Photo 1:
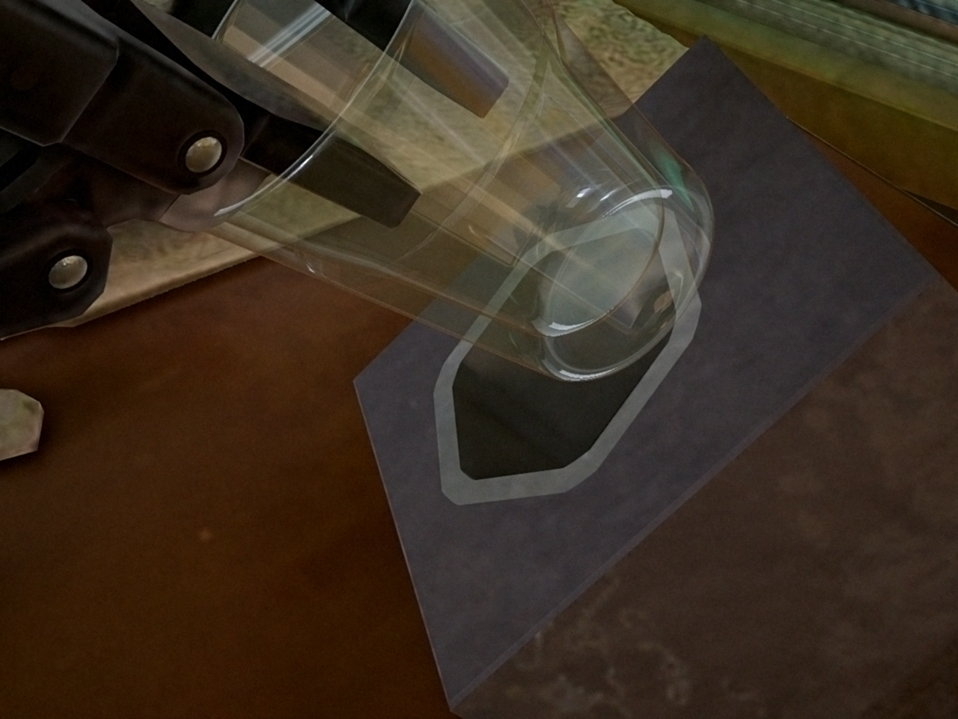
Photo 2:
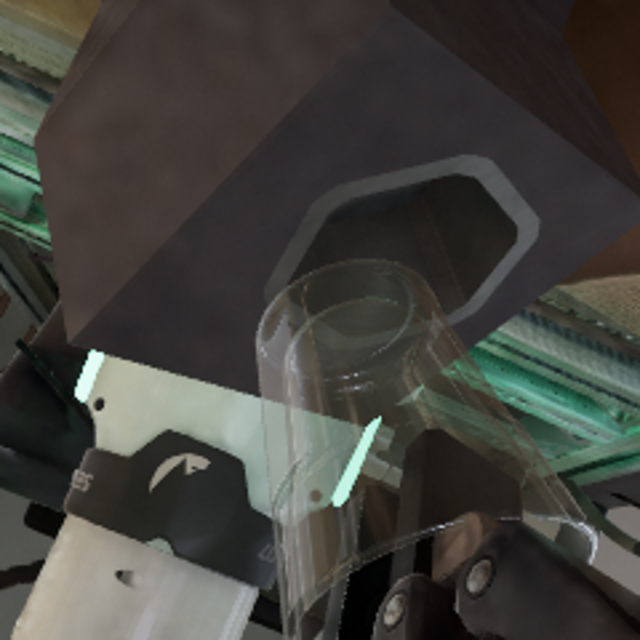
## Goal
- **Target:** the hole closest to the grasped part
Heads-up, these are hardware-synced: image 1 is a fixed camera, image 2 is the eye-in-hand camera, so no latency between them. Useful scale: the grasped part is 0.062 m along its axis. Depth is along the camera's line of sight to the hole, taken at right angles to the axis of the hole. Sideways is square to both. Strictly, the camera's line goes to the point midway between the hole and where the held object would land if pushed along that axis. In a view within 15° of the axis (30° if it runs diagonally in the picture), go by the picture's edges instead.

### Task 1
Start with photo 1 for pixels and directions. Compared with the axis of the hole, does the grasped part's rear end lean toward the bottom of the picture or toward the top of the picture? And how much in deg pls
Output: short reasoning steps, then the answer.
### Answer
Leading end at (622, 276)
50 mm back along its center line: (367, 88)
If it were straight, that would be at (379, 65)
The difference has a component of 25.6 px toward the bottom of the picture
At about 7.82 px/mm, that's 25.6 / 7.82 = 3.3 mm
Its rear end leans asin(3.3 / 50) = 4° that way, so its leading end points toward the top of the picture
Answer: 4° down

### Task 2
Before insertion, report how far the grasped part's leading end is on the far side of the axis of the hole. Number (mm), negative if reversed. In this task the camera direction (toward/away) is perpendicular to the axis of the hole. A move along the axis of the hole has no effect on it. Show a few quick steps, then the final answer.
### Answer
Photo 1: leading end at (622, 276), hole at (556, 352)
Photo 2: leading end at (343, 320), hole at (404, 263)
Let g be the gap along the axis, d the offset away from photo 1's camera, and s the offset downward in photo 1
s ≈ -14.9 mm
In photo 1 it looks -0.7 mm out along the axis: 0.83 g + 0.55 d + 0.02 s = -0.7
In photo 2 it looks -15.1 mm across the axis (right is positive): 0.66 d + 0.75 s = -15.1
Solving: g = 3.5 mm, d = -5.9 mm
Answer: -5.9

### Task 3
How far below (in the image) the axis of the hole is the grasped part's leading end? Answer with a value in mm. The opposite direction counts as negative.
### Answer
-14.9
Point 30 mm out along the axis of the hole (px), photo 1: (418, 241)
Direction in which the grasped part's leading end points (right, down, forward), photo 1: [0.71, 0.45, 0.55]
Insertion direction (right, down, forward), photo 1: [0.68, 0.52, 0.52]
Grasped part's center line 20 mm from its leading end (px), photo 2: (372, 400)
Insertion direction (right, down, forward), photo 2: [-0.28, -0.85, 0.44]
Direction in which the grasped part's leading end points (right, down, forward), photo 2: [-0.29, -0.82, 0.50]
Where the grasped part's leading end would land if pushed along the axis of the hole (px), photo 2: (338, 306)
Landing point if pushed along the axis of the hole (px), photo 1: (637, 290)

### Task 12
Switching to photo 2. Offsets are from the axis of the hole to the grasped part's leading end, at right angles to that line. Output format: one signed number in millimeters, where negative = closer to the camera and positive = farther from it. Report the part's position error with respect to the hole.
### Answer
6.1

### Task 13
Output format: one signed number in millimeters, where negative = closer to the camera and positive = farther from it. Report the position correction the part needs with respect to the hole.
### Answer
-6.1

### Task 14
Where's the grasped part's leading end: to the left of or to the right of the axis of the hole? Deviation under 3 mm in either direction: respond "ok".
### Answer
Left

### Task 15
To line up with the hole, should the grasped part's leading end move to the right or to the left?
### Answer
Right
